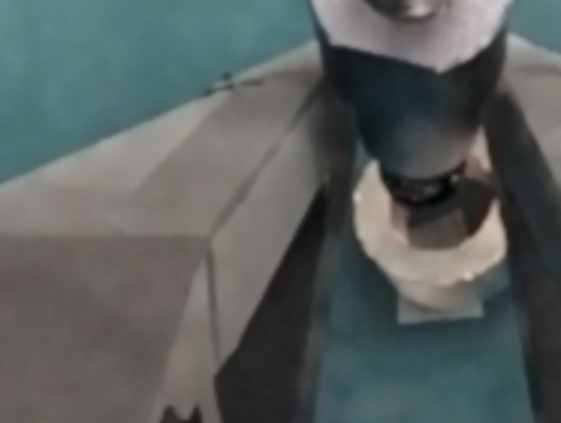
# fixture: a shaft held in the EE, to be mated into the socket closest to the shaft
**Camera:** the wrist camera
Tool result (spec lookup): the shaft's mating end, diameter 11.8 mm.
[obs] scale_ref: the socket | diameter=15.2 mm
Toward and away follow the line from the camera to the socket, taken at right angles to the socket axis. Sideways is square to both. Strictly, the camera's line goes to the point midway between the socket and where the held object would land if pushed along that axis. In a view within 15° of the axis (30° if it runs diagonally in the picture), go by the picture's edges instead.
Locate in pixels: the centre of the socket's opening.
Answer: (440, 199)
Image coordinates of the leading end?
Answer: (423, 174)
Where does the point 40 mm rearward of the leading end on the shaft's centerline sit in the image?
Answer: (415, 47)
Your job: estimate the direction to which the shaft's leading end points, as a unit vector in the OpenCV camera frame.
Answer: [-0.05, 0.41, 0.91]
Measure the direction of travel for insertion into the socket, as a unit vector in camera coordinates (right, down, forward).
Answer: [0.18, 0.47, 0.86]
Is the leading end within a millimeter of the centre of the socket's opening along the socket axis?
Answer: No
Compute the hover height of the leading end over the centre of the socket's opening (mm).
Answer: 8.4 mm
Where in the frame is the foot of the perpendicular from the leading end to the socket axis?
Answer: (426, 174)
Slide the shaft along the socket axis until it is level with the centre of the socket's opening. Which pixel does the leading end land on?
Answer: (438, 198)
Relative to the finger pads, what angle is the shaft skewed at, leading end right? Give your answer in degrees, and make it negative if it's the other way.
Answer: -1
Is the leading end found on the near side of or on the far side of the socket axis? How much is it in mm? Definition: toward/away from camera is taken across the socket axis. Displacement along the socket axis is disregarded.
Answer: Far side, 0.3 mm
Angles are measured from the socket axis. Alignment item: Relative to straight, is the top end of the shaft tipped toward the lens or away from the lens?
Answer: The top end is tipped 11° toward the lens.
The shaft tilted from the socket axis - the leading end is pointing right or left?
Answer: Left
